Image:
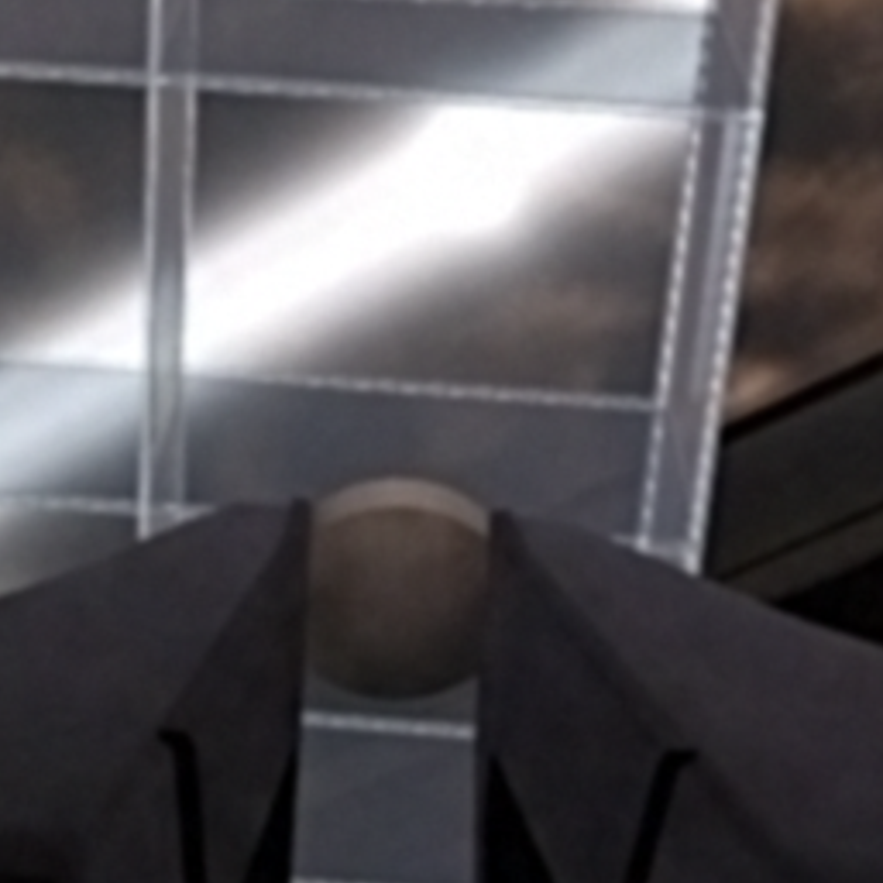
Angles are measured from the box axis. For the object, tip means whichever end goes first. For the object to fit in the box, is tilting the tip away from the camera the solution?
Yes
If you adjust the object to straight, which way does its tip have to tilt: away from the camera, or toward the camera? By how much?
Away from the camera, 7 degrees
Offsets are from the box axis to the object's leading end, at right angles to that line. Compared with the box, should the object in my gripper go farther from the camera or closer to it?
It should go closer to the camera.
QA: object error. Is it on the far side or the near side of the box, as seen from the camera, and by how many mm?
Far side, 9.0 mm
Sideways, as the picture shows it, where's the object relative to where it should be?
Too far left
